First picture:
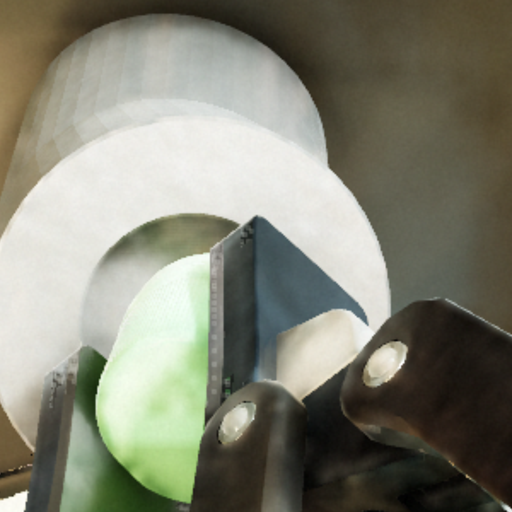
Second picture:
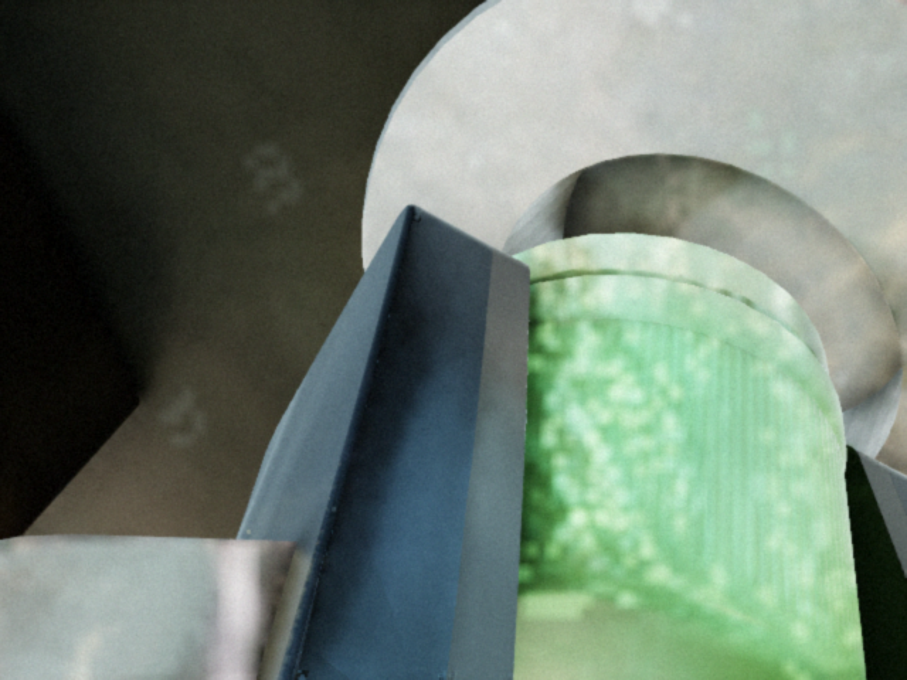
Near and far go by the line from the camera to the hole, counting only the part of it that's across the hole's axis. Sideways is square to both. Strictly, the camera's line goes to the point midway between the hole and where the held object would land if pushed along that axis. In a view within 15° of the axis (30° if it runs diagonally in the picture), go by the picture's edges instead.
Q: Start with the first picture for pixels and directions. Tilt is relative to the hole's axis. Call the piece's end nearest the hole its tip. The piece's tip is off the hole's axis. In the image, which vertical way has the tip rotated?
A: Up
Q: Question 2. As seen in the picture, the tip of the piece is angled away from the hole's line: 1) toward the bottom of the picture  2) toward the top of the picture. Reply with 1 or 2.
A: 2
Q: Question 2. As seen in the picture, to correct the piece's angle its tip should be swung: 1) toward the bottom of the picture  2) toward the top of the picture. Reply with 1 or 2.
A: 1
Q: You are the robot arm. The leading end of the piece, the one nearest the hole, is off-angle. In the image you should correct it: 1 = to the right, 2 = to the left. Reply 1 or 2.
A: 2
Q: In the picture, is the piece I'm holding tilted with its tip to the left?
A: No
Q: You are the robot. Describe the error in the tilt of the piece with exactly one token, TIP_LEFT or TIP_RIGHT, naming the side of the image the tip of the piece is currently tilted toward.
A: TIP_RIGHT
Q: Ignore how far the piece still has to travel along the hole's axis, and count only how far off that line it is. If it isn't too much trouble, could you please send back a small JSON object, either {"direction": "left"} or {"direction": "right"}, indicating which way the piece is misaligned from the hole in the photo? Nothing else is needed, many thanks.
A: {"direction": "right"}
